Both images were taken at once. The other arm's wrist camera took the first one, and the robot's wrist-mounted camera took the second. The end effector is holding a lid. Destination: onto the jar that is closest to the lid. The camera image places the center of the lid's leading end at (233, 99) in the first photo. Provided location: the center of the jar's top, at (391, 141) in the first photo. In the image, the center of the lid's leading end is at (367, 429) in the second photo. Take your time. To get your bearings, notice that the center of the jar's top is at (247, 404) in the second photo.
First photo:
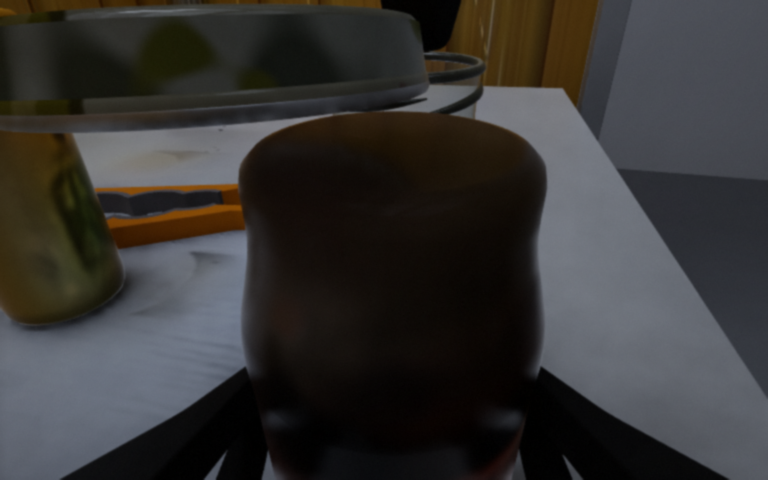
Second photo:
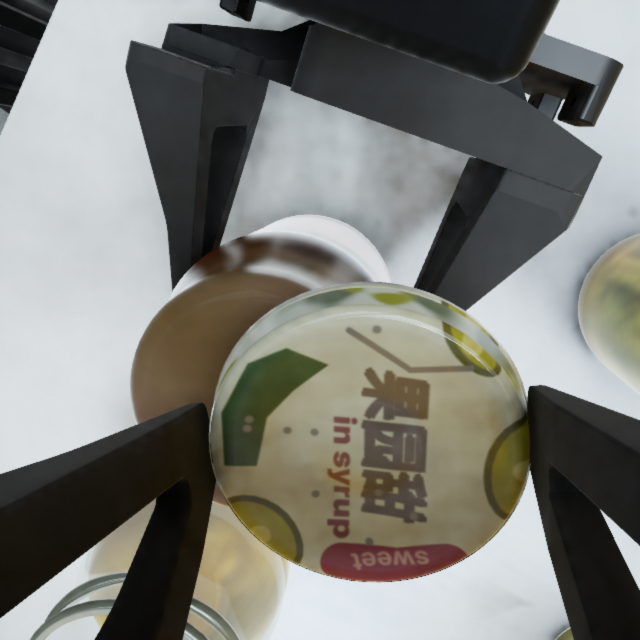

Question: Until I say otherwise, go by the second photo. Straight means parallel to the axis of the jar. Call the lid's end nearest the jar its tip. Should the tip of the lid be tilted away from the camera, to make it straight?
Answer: Yes
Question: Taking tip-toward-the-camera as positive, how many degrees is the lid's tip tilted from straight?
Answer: 7 degrees
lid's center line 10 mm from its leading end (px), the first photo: (219, 25)
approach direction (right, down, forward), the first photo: [0.02, 0.86, 0.50]
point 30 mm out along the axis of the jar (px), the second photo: (207, 473)
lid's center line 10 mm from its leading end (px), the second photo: (365, 459)
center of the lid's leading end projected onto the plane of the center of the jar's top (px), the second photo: (368, 411)
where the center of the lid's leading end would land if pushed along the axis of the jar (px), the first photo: (243, 157)
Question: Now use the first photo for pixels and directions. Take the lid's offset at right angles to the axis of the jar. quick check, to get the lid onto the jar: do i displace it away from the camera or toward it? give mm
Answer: away from the camera, 3.5 mm
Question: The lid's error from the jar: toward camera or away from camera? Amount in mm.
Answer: Toward camera, 3.5 mm.
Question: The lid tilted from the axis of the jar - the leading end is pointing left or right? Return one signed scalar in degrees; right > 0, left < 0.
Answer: +1
